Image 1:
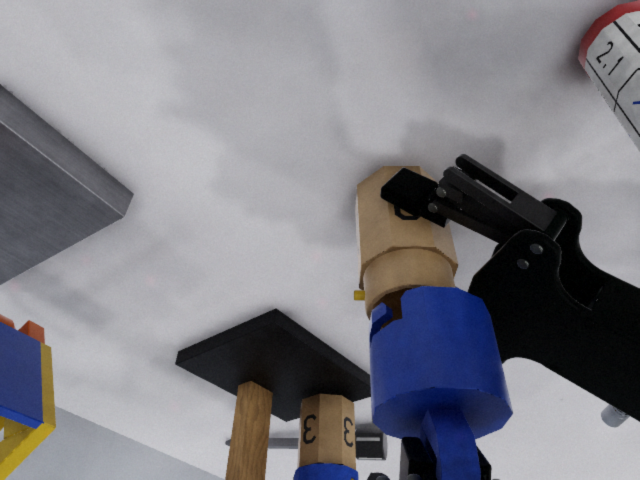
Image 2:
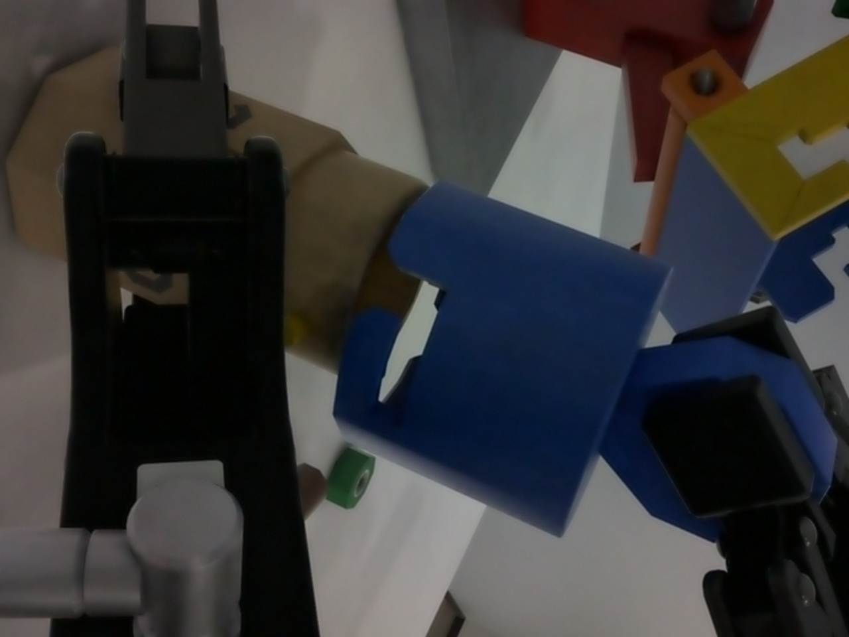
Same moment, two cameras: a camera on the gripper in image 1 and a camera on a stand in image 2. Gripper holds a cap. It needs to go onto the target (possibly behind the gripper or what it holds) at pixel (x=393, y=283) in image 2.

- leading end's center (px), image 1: (428, 321)
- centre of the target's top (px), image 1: (411, 311)
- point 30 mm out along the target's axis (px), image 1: (419, 377)
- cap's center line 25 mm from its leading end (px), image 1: (435, 377)
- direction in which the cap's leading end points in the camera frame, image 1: [0.04, -0.74, 0.68]
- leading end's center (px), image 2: (400, 310)
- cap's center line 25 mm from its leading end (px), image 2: (530, 364)
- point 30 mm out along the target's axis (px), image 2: (544, 346)
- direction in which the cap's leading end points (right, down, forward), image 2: [-0.90, -0.37, 0.24]
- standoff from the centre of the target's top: 4.6 mm
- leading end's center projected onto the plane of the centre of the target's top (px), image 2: (377, 300)
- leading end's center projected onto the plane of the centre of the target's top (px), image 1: (426, 312)

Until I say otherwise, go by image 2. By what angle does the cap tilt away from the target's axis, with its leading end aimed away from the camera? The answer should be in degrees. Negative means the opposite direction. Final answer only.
-1

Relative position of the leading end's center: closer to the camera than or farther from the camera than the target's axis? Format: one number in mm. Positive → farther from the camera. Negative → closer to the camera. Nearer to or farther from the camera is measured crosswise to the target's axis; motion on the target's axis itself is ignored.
-4.9

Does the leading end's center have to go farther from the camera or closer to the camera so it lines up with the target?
farther

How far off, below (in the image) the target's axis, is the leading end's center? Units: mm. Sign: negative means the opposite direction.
4.0

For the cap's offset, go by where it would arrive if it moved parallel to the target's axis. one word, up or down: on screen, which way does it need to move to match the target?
up

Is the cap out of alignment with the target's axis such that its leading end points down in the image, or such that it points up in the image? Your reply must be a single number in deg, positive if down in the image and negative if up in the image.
1

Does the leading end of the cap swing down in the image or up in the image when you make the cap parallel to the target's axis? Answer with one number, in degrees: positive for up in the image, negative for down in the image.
1

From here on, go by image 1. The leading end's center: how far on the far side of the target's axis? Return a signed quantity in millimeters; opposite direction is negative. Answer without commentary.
1.5

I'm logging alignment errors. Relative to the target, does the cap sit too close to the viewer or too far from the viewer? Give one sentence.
It sits too far from the viewer.
